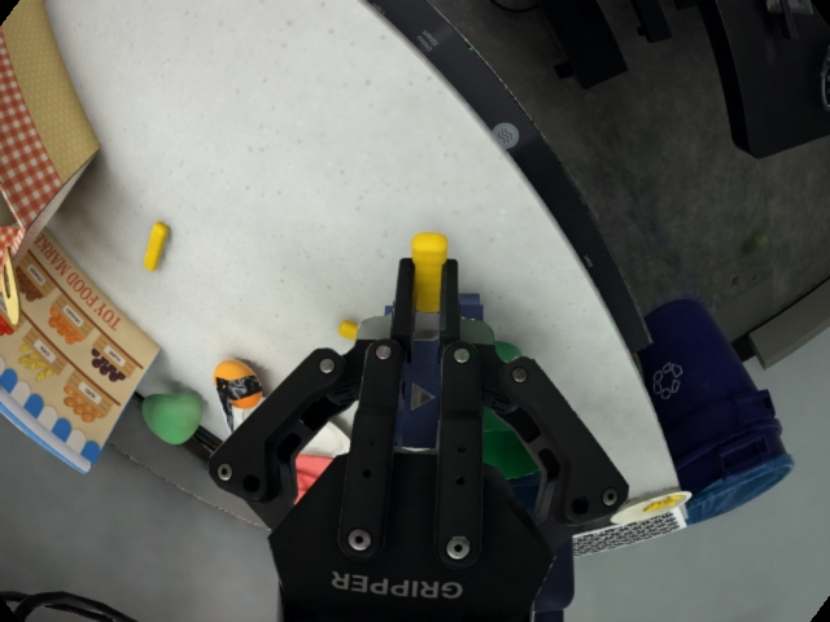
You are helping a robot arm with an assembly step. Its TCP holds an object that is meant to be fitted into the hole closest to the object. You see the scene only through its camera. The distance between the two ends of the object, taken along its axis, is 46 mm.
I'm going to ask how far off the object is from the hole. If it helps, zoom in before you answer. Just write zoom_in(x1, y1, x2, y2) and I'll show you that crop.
zoom_in(360, 220, 520, 380)
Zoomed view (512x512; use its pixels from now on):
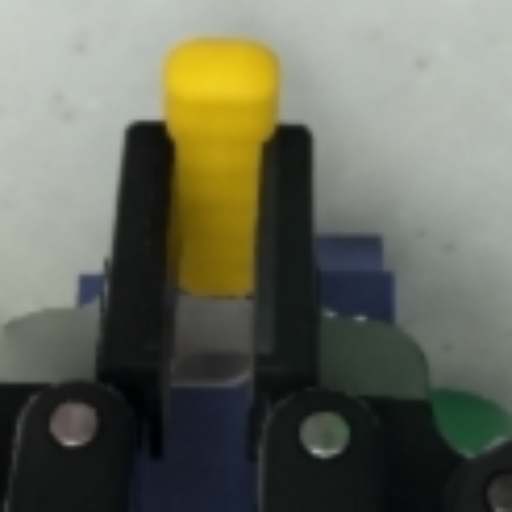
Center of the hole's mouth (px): [200, 339]
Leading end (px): [218, 277]
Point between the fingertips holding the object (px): [220, 166]
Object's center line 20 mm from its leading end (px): [220, 193]
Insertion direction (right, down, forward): [0.15, 0.34, 0.93]
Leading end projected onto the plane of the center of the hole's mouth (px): [221, 286]

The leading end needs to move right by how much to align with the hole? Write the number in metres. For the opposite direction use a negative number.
-0.0057

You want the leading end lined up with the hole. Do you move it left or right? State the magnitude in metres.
0.0057 m left

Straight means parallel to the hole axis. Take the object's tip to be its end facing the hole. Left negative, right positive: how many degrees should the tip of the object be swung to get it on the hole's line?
11°

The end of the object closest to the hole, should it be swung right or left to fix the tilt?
It should be swung right.

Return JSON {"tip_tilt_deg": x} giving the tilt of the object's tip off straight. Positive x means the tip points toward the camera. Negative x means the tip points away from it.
{"tip_tilt_deg": 10}

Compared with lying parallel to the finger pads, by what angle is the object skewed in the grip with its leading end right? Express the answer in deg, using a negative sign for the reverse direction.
0

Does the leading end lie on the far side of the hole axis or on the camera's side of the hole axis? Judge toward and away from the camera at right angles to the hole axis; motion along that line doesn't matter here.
Far side

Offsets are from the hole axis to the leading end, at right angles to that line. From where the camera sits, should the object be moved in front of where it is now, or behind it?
in front
